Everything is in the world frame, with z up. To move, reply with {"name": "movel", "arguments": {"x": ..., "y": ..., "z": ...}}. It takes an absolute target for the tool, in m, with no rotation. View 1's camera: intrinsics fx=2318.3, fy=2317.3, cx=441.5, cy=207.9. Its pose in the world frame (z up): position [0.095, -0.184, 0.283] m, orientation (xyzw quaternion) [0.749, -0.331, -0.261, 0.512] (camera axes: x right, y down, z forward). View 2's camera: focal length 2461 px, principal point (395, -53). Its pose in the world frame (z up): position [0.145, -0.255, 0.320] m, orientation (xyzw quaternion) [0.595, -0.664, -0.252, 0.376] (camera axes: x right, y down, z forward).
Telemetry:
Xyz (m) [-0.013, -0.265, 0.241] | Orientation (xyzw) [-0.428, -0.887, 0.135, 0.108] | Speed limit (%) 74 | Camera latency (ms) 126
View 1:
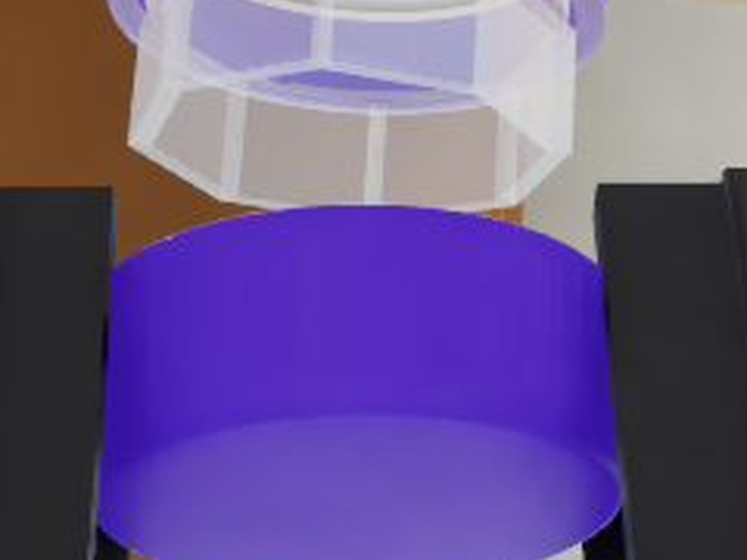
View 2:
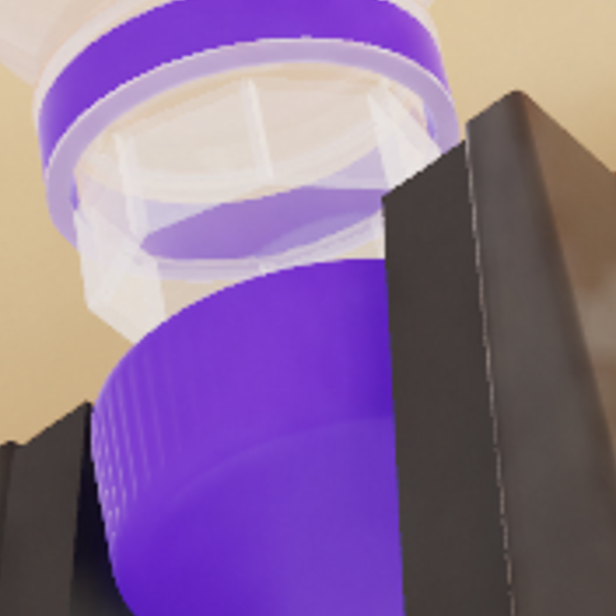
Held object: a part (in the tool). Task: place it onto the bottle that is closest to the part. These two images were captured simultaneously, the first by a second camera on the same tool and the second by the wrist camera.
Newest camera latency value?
126 ms
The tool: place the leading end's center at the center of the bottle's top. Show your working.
Now at [-0.013, -0.265, 0.241]
Move by [0.000, 0.002, -0.011]
x: -0.013 + 0.000 = -0.013
y: -0.265 + 0.002 = -0.263
z: 0.241 - 0.011 = 0.230
Answer: {"name": "movel", "arguments": {"x": -0.013, "y": -0.263, "z": 0.230}}
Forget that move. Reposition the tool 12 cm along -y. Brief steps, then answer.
Now at [-0.013, -0.265, 0.241]
Move by [0.000, -0.120, 0.000]
x: -0.013 + 0.000 = -0.013
y: -0.265 - 0.120 = -0.385
z: 0.241 + 0.000 = 0.241
Answer: {"name": "movel", "arguments": {"x": -0.013, "y": -0.385, "z": 0.241}}
